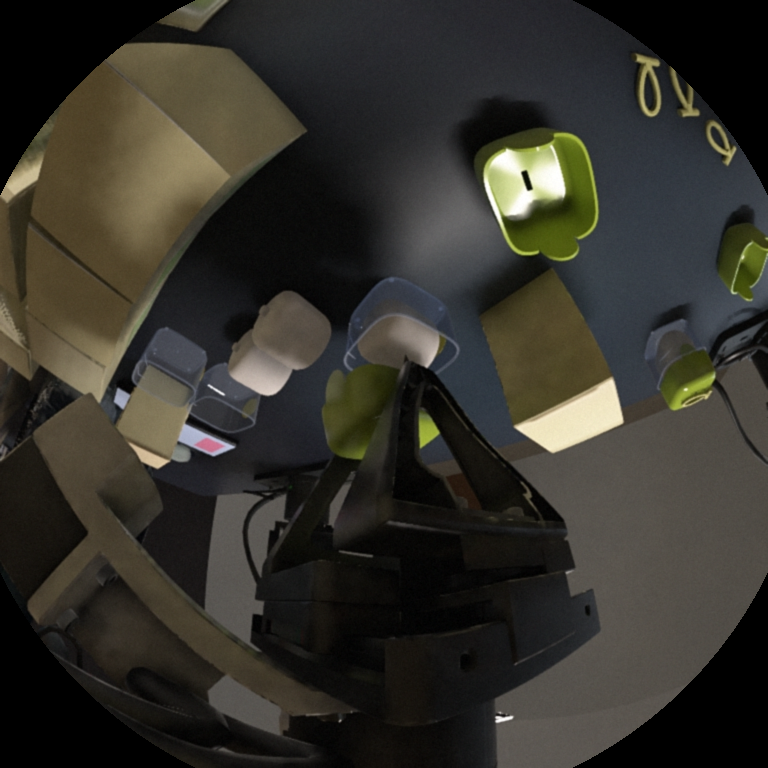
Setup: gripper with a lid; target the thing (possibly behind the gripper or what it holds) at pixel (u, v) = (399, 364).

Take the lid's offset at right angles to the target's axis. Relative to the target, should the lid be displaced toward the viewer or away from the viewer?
Toward the viewer
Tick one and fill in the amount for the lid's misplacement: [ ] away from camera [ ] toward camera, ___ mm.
Away from camera, 5.6 mm
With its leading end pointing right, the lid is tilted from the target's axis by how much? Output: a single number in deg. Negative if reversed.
-12
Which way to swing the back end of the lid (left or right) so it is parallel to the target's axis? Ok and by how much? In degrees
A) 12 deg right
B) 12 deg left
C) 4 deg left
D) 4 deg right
B
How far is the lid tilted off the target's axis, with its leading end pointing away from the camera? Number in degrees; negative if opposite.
3
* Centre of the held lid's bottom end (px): (375,384)
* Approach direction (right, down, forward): [0.00, -0.82, 0.57]
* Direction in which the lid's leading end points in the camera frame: [-0.20, -0.77, 0.60]
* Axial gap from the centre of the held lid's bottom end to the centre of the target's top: 7.4 mm
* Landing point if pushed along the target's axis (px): (375,372)
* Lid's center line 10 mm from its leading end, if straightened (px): (375,403)
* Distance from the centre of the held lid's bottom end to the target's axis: 12.3 mm
